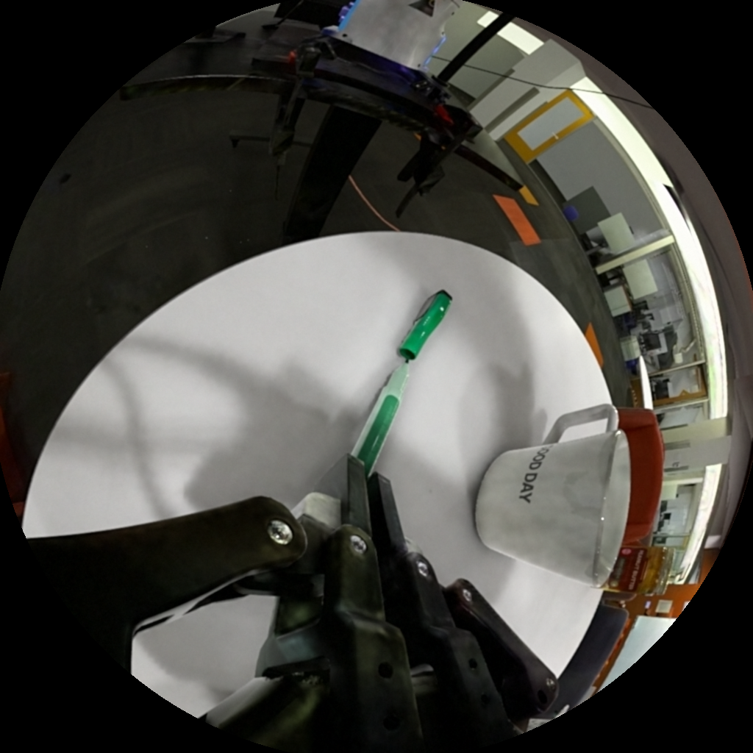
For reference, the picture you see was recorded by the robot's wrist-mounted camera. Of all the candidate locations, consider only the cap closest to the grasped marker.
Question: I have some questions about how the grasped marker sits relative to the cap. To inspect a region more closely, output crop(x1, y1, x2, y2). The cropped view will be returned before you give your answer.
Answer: crop(350, 320, 450, 420)
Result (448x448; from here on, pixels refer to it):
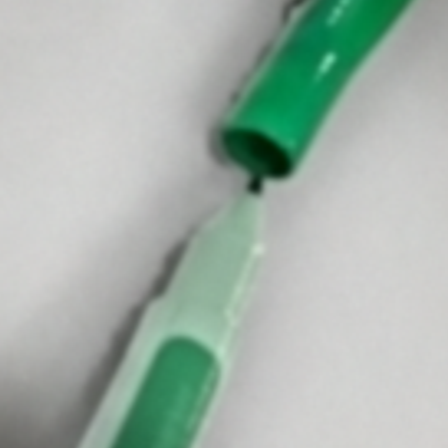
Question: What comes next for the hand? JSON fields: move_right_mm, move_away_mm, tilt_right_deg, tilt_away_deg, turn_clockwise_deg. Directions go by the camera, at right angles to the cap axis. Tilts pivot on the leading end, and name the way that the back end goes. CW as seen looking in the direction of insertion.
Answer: {"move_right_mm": -1.7, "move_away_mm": -1.9, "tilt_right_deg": -5, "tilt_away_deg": 14, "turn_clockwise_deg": 0}
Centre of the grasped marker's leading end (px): (262, 173)
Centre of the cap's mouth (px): (257, 153)
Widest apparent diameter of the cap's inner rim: 75 px
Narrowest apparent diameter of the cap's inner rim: 39 px
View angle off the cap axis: 59°
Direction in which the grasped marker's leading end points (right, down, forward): [0.37, -0.70, 0.61]
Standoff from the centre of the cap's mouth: 0.9 mm
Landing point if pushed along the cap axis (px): (265, 167)
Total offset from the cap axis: 2.5 mm
